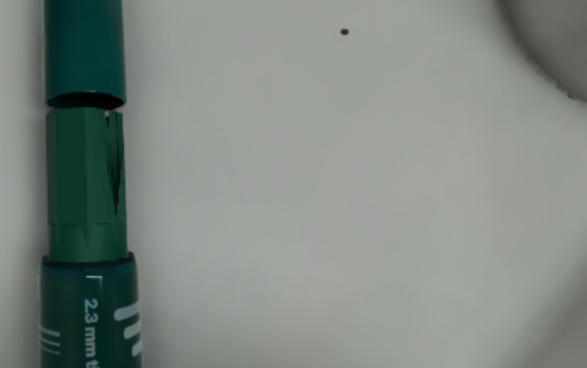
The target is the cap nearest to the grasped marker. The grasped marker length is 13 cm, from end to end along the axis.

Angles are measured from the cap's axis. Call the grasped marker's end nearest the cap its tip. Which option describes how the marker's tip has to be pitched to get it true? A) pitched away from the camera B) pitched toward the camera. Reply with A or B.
A
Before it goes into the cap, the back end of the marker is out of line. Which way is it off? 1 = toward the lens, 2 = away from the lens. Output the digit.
2
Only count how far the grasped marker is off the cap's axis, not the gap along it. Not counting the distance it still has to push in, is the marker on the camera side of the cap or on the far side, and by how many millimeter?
On the camera side, 4.7 mm.
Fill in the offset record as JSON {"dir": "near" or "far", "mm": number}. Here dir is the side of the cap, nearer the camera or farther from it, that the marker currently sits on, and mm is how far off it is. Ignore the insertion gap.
{"dir": "near", "mm": 4.7}
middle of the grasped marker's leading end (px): x=84, y=113
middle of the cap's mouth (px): x=85, y=102
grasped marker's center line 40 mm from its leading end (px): x=90, y=313
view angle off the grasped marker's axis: 80.8 deg
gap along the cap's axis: 3.4 mm
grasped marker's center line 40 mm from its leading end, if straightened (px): x=88, y=316
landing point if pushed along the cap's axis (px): x=84, y=97
